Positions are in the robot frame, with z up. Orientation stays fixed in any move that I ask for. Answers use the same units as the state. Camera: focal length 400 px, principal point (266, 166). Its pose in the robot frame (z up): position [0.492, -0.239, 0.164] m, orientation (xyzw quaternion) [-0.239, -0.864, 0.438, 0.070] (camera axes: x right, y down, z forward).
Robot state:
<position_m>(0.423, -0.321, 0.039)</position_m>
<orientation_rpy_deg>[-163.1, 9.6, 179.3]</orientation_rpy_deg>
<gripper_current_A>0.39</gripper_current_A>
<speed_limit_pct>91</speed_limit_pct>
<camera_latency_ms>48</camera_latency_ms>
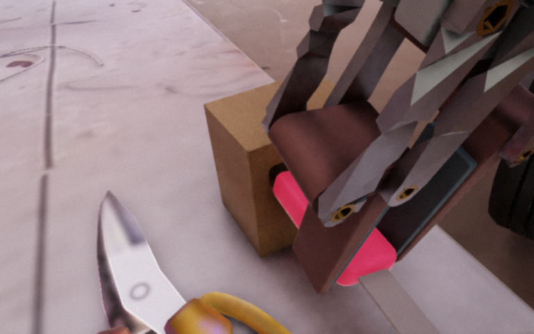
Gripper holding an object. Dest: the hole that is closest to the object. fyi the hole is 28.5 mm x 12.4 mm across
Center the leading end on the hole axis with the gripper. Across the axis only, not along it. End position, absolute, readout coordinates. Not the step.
(0.422, -0.321, 0.043)
